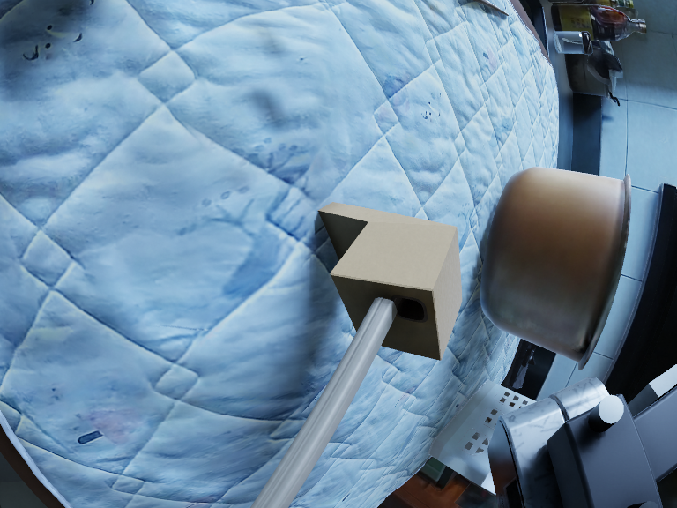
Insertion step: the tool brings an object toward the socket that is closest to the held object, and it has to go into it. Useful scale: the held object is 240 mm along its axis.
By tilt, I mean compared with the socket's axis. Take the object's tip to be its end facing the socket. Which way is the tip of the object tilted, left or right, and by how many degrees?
Left, 1.7 degrees

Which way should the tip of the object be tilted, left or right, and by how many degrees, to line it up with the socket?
Right, 1.7 degrees

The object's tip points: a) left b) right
a

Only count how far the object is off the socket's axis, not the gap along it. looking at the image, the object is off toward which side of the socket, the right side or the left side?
the left side

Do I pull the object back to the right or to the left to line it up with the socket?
right

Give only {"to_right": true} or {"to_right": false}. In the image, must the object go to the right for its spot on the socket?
{"to_right": true}

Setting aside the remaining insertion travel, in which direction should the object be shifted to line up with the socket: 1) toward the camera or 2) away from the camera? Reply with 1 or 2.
1

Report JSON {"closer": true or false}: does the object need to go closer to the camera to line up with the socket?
{"closer": true}

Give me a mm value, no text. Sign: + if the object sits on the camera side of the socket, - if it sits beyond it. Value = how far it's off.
-0.9

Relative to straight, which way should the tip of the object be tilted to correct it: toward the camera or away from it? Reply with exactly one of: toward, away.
away

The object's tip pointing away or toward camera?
toward
